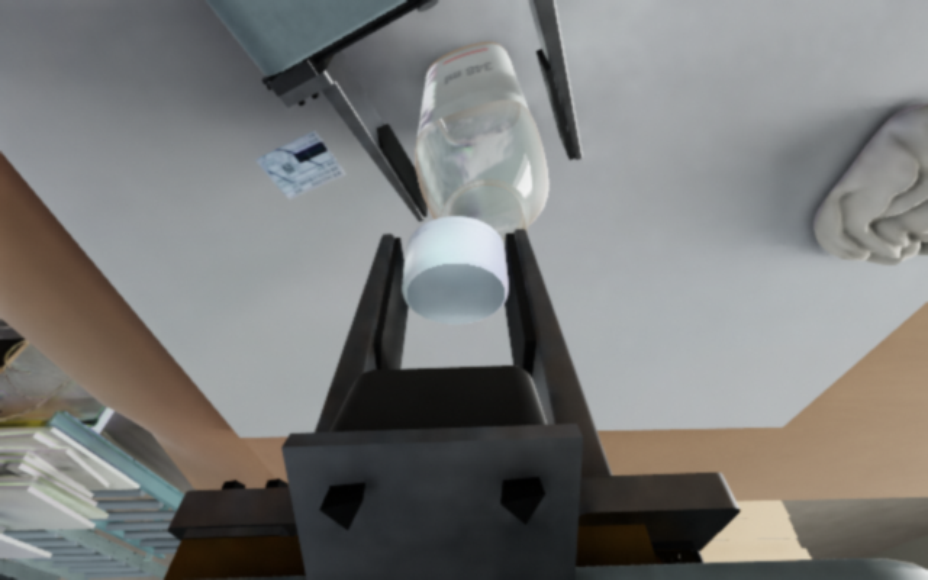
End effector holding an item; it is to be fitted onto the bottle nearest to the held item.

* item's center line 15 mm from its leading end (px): (455, 284)

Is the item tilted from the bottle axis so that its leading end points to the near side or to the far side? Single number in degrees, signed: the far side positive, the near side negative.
-7
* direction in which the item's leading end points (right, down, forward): [-0.02, -0.78, 0.63]
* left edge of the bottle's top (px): (448, 251)

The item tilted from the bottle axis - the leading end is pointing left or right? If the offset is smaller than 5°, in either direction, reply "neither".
neither

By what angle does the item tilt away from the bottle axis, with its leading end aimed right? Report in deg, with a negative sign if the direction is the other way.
0
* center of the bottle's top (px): (488, 248)
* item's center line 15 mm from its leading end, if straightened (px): (455, 280)

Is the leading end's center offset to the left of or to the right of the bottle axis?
left

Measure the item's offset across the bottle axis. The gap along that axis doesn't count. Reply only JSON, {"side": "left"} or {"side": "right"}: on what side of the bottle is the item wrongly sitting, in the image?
{"side": "left"}
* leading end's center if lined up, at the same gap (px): (490, 263)
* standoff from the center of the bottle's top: 0.94 cm

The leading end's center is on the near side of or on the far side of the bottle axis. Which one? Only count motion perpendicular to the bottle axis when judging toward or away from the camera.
near side
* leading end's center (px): (455, 254)
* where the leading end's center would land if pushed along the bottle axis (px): (455, 239)
